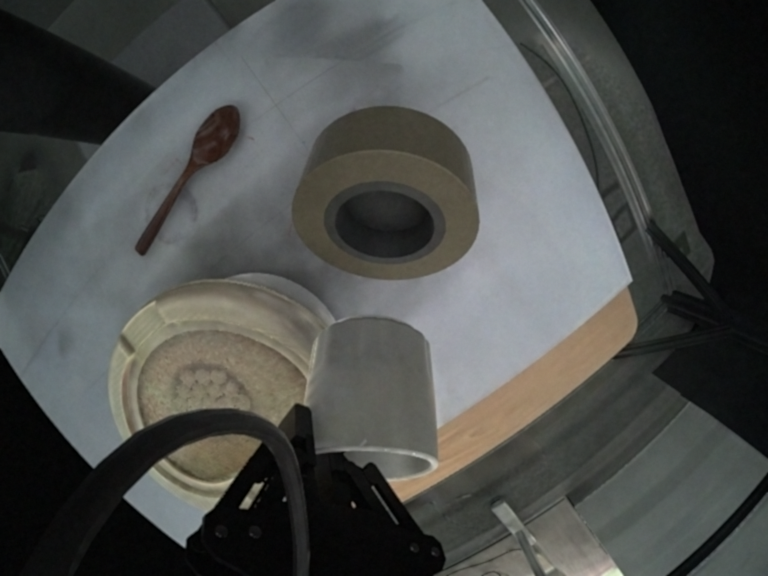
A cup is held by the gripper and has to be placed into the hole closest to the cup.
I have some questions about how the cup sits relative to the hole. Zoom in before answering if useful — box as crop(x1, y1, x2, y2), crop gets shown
crop(230, 130, 600, 500)
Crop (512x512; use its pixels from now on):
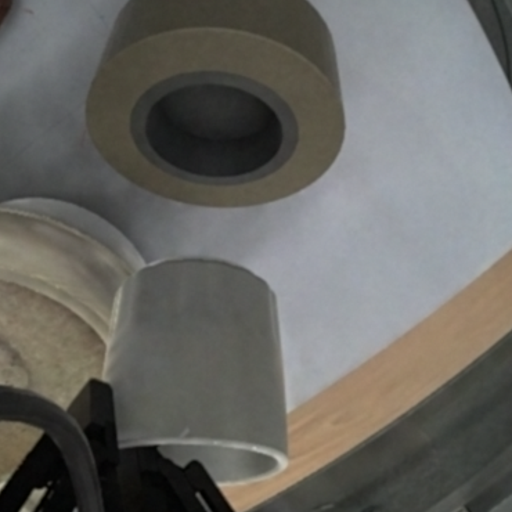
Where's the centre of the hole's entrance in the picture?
x=213, y=135
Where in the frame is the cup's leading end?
x=197, y=297
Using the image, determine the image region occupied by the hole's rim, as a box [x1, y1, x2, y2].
[144, 83, 282, 177]
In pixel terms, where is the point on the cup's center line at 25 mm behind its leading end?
x=194, y=355
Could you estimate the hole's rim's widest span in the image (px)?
139
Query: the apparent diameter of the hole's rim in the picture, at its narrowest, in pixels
93
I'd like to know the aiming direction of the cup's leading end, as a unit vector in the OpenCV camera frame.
[0.02, -0.75, 0.66]
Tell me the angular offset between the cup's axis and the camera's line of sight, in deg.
58
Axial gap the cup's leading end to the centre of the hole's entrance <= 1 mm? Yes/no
No
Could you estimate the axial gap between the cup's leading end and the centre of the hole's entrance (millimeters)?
83.2
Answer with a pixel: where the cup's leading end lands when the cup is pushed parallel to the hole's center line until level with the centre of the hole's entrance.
x=213, y=136
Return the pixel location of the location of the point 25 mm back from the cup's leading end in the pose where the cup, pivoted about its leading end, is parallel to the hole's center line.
x=190, y=358
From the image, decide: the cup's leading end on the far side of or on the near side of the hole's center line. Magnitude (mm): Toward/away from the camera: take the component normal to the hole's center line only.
0.5 mm to the far side
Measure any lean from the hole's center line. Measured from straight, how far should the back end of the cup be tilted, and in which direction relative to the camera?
9°, away from the camera
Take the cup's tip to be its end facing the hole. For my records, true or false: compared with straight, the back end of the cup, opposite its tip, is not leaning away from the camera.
True
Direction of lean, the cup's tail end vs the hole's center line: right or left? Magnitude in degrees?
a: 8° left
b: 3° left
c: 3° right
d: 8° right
c
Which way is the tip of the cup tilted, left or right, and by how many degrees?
Left, 3 degrees
